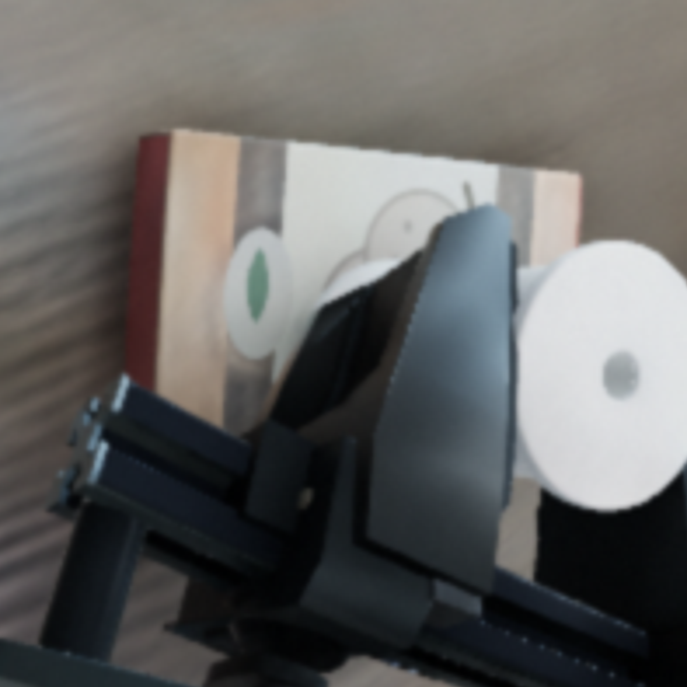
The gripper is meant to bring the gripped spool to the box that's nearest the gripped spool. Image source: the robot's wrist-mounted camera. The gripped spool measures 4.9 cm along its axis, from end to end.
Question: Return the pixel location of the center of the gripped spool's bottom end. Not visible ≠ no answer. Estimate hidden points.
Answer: (389, 363)

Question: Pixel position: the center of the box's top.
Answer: (393, 313)

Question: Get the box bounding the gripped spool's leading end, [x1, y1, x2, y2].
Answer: [296, 260, 474, 466]

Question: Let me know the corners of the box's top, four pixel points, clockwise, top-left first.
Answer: (173, 127), (587, 173), (568, 456), (153, 482)

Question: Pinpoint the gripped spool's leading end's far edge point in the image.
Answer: (473, 379)

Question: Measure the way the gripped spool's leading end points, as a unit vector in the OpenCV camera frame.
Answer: [-0.56, 0.10, 0.82]

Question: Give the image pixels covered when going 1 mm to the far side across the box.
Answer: 5.6

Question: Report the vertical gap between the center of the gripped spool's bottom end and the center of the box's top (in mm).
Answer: 4.6 mm

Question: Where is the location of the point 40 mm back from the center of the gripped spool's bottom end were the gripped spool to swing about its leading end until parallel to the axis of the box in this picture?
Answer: (571, 407)

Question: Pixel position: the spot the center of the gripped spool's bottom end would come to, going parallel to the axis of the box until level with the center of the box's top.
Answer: (373, 359)

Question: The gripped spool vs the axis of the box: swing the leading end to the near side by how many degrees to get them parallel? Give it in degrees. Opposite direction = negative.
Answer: +2

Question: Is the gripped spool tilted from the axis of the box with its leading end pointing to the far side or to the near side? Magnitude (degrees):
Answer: far side, 2 degrees

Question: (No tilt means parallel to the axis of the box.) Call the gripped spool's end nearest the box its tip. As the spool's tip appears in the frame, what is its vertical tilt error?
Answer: Tip tilted down

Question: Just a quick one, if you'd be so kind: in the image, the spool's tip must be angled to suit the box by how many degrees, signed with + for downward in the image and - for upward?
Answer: -5°
